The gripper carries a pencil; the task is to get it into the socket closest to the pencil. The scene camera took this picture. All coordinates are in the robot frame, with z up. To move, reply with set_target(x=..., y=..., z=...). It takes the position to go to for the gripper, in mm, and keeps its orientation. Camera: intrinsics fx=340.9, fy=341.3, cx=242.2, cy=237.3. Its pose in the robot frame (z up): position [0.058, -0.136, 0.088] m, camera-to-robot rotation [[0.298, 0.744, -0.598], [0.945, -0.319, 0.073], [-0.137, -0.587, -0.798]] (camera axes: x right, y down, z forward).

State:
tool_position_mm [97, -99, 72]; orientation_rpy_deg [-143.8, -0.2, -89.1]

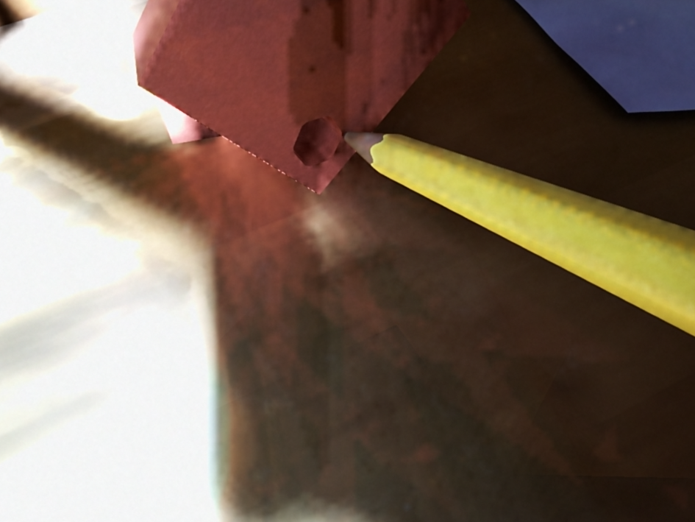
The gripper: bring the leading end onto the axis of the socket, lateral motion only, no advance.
set_target(x=97, y=-105, z=72)
